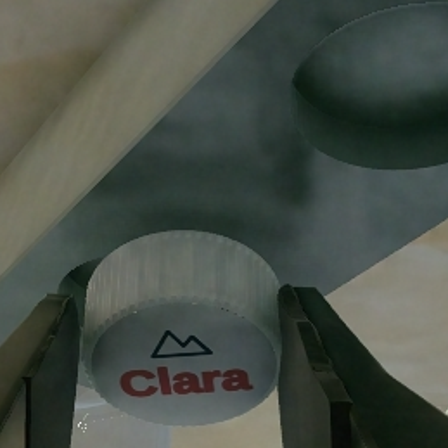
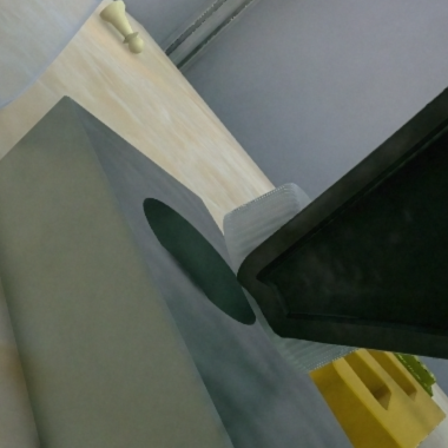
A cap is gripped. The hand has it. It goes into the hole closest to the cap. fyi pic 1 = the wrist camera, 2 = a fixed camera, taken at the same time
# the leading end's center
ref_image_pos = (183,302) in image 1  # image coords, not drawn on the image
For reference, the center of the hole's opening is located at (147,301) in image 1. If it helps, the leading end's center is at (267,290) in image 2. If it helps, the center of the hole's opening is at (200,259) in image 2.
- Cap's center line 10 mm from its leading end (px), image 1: (183,351)
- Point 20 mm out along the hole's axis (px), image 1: (141,410)
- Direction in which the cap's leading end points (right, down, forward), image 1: [0.02, -0.62, 0.78]
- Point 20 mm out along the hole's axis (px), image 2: (279,189)
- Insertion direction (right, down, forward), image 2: [-0.72, 0.66, 0.21]
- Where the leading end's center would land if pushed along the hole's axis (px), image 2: (236,317)
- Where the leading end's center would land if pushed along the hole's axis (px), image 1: (184,262)
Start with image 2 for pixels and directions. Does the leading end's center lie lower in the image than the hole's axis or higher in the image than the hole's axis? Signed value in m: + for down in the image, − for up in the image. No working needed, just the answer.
0.0123
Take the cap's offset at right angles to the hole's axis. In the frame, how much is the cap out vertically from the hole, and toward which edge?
12.3 mm, toward the bottom edge
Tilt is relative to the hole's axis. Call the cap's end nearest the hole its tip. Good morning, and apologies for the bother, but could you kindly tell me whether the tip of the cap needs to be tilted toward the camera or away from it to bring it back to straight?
Toward
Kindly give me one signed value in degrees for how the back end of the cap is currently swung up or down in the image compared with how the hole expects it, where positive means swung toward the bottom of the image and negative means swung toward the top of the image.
+14°
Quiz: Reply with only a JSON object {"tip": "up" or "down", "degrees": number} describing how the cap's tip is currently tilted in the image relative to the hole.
{"tip": "up", "degrees": 14}
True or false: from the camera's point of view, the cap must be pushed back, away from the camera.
True
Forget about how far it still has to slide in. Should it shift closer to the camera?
No
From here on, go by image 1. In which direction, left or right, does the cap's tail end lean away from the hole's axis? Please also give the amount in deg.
Right, 1°
